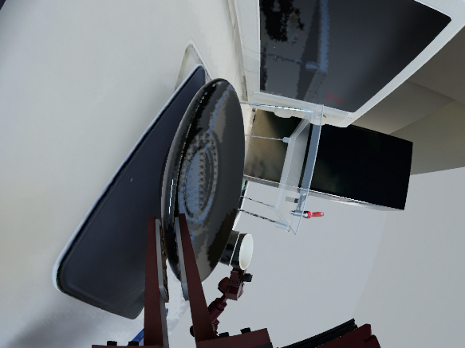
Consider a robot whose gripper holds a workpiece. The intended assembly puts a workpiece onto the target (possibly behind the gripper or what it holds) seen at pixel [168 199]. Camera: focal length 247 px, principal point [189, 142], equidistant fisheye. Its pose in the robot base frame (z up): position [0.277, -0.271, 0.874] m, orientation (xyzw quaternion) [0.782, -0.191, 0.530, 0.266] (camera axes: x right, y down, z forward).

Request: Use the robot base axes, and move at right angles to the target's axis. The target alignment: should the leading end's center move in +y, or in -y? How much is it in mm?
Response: -y, 13 mm
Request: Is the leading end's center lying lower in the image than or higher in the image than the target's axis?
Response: Higher
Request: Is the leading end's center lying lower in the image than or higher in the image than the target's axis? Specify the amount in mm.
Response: Higher, 20 mm
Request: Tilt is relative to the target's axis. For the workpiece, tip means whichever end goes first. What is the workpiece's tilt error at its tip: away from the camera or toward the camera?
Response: The tip is off by 9° away from the camera.
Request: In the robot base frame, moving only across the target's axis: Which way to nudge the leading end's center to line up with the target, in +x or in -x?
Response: -x
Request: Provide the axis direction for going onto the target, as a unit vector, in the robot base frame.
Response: [0.00, 0.00, -1.00]
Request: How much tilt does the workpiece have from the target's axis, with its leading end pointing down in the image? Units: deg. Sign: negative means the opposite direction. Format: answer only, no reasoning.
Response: 5
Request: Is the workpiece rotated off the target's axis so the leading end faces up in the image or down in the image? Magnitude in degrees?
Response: Down, 5°
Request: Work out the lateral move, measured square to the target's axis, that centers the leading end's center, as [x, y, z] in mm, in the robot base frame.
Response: [-14.4, -13.4, 0.0]
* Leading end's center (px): [187, 179]
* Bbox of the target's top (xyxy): [48, 57, 207, 322]
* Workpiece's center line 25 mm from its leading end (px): [218, 184]
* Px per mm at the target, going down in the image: 1.2
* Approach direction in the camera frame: [-0.93, -0.21, 0.30]
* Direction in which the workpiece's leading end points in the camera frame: [-0.90, -0.08, 0.42]
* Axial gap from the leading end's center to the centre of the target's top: 11 mm
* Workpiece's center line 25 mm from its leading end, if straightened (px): [218, 187]
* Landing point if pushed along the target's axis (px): [174, 175]
